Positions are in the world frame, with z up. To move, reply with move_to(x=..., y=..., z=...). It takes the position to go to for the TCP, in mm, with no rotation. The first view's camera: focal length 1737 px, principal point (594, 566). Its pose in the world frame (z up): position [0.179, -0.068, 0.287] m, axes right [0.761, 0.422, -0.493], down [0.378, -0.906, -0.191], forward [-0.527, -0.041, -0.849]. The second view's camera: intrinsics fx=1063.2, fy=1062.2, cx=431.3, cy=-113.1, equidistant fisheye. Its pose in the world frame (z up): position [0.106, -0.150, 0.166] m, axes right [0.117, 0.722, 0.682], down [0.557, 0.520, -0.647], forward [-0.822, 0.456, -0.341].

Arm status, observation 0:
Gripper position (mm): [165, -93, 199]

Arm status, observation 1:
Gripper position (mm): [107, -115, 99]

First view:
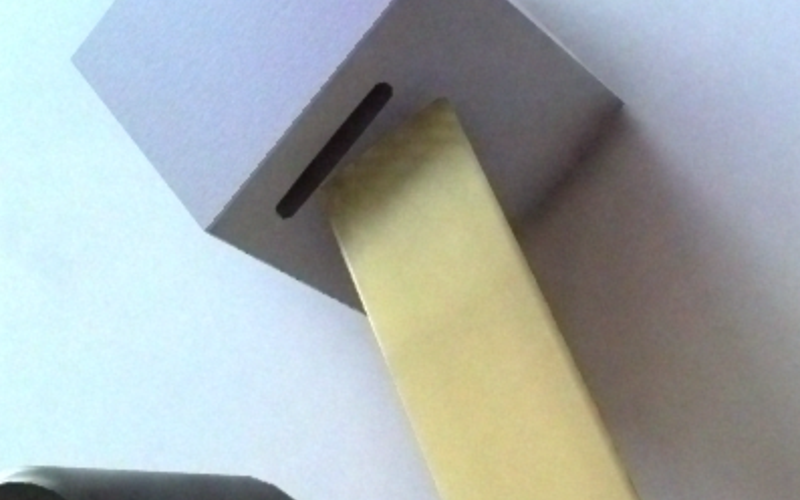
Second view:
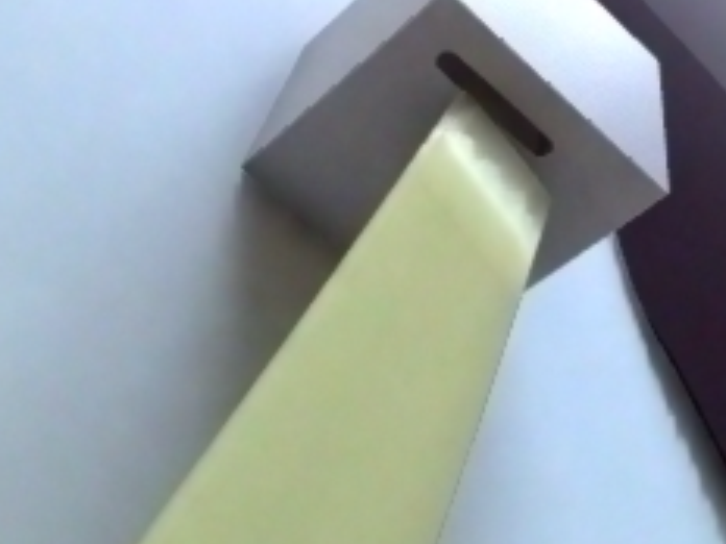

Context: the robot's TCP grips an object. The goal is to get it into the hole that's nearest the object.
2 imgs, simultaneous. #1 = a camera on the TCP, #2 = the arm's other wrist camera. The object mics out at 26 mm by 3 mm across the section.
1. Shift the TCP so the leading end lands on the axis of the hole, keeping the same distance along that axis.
move_to(x=105, y=-120, z=102)
